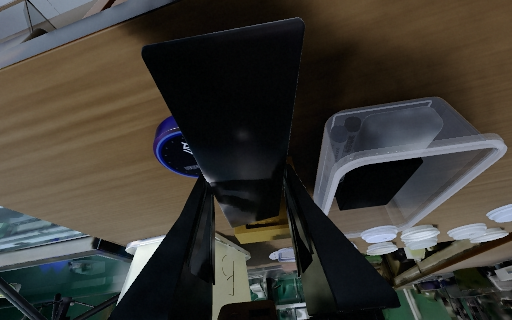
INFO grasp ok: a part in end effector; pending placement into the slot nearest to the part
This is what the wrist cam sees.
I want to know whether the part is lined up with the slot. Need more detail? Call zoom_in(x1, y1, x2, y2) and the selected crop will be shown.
zoom_in(110, 50, 320, 260)
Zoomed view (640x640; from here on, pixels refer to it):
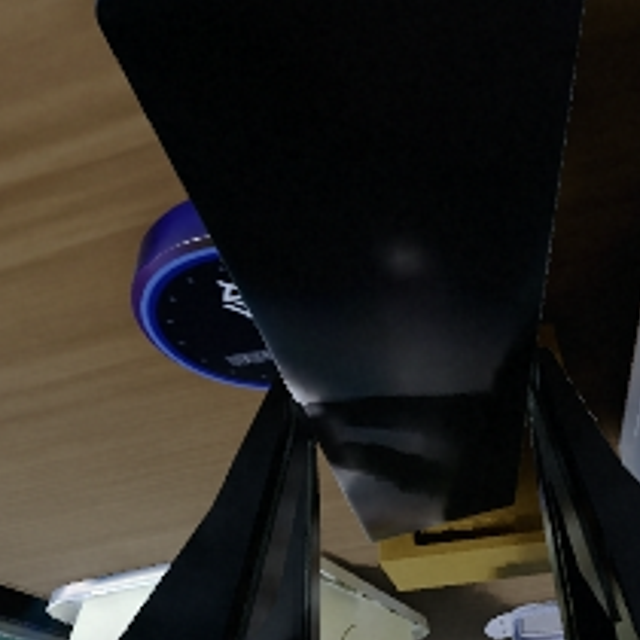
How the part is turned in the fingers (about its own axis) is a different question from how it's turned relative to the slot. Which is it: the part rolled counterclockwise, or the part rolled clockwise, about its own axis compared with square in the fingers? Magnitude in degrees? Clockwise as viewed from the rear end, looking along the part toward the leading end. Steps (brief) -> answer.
Across its leading end, its midline runs from (368, 537) to (513, 498)
Square in the fingers, that would run from (367, 524) to (516, 511)
So it's rolled about 10° counterclockwise
=> Counterclockwise, 10°
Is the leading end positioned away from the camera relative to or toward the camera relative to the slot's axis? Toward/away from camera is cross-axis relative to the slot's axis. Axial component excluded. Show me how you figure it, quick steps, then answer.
Leading end at (441, 517), slot at (487, 528)
Gap along the axis ≈ 7.6 mm
Pushed straight in, it lands at (445, 526)
Its miss has a component of 15.5 px away from the camera
Scale that way ≈ 3.01 px/mm
Offset = 15.5 / 3.01 = 5.1 mm
=> Away
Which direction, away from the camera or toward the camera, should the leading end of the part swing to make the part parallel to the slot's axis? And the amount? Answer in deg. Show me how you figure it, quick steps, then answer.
If it were straight, the part would be seen about 22° from end-on
It's seen about 17° from end-on
Its rear end leans 22 - 17 = 5° toward the camera, so its leading end points away from the camera
=> Toward, 5°
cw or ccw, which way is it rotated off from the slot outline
ccw
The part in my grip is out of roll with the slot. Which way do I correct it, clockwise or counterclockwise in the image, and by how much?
Clockwise, by 10°.
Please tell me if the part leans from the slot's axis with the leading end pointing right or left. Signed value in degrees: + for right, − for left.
-4
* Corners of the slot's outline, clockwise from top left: (412, 527), (561, 509), (565, 528), (413, 546)
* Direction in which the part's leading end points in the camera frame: [0.04, 0.52, 0.85]
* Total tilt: 7°
